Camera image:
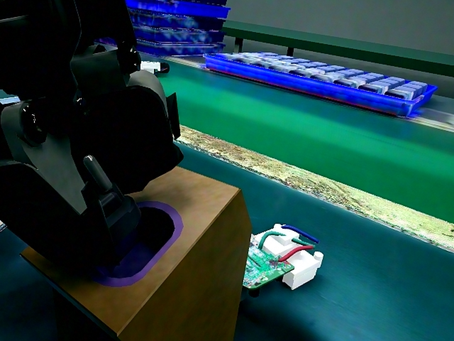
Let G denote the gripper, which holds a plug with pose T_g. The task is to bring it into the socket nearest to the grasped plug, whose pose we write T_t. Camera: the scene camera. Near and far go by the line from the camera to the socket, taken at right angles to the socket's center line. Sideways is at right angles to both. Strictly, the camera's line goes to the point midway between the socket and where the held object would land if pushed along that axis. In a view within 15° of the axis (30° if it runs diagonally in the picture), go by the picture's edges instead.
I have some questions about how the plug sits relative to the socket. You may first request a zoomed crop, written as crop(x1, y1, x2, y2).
crop(20, 141, 220, 341)
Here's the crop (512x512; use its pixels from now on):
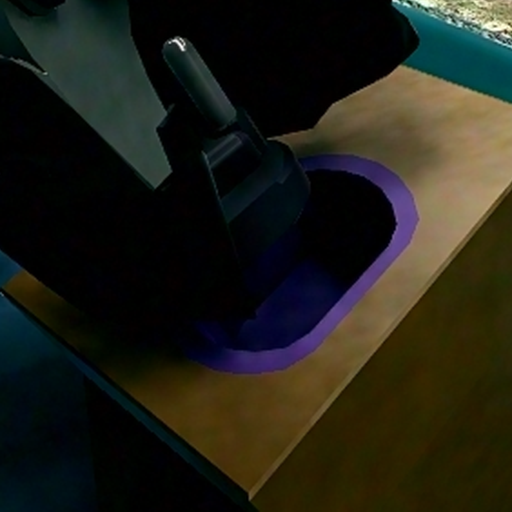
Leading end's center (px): (223, 234)
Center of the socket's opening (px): (290, 252)
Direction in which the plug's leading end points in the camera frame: [0.36, 0.80, 0.48]
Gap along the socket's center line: 4 mm
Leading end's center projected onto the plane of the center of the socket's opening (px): (234, 250)
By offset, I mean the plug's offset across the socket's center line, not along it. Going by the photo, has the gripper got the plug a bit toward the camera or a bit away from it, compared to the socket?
A bit away from the camera, 7 mm.
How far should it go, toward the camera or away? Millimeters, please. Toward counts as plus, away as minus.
+7 mm
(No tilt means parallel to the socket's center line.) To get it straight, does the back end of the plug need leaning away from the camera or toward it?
Toward the camera
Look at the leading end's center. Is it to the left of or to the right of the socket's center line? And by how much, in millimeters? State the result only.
6 mm left
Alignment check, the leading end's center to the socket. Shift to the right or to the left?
Right
